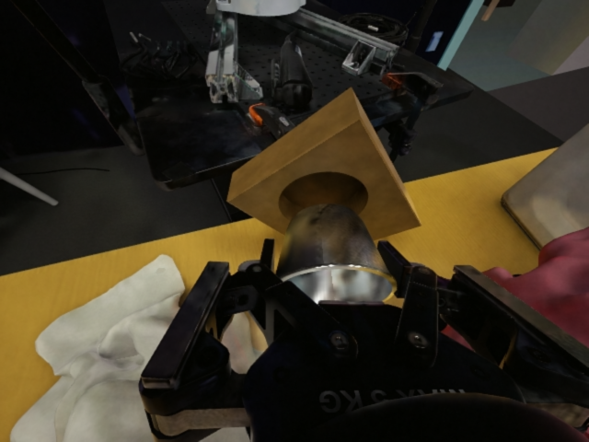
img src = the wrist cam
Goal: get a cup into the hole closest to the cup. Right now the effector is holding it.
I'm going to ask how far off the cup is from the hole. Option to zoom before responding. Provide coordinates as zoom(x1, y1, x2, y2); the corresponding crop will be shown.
zoom(210, 100, 400, 290)
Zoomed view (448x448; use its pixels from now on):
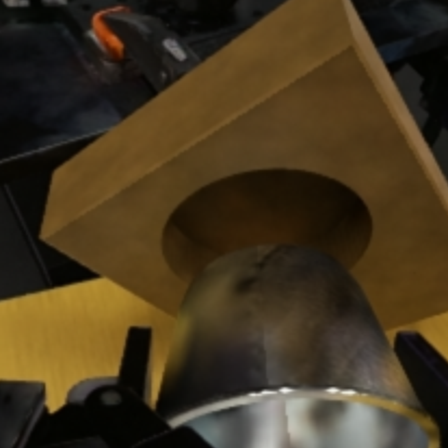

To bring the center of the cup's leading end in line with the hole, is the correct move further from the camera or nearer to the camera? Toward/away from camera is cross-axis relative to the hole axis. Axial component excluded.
Nearer

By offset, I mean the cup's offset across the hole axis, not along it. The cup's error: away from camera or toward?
Away from the camera.

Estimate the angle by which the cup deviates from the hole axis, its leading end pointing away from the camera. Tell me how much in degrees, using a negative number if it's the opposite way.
5.4

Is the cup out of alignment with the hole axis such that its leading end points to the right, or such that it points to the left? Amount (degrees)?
Left, 0.4°
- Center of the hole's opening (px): (264, 246)
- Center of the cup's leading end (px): (268, 298)
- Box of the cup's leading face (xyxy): [186, 240, 353, 343]
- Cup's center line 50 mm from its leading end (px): (283, 439)
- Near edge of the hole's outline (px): (257, 169)
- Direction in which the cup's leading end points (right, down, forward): [0.00, -0.78, 0.63]
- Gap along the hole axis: 10 mm
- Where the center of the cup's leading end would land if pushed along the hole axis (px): (266, 274)
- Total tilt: 5.4°
